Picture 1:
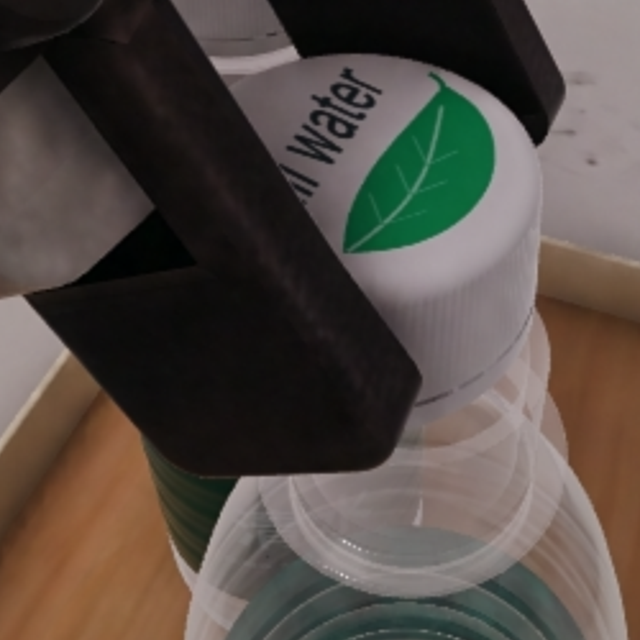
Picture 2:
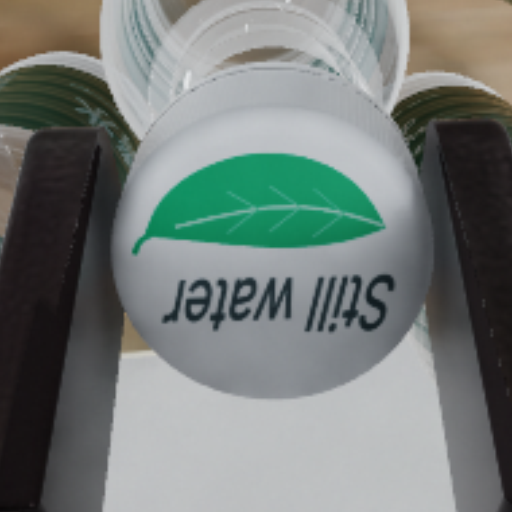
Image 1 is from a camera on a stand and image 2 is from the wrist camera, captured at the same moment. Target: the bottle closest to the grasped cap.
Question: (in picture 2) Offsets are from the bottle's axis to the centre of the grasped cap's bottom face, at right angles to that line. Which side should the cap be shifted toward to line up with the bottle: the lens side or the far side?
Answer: the lens side
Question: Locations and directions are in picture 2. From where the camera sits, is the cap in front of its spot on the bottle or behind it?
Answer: behind
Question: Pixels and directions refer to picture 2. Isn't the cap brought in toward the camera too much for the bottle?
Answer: No
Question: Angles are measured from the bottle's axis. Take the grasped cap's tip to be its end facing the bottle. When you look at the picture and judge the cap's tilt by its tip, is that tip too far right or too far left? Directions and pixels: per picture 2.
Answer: The tip is too far right.
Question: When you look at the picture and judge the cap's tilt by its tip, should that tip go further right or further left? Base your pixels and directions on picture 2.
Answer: The tip should go further left.
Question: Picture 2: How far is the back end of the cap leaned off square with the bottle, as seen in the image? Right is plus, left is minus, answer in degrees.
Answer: -4°
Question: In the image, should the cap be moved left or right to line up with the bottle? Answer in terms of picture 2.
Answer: Right
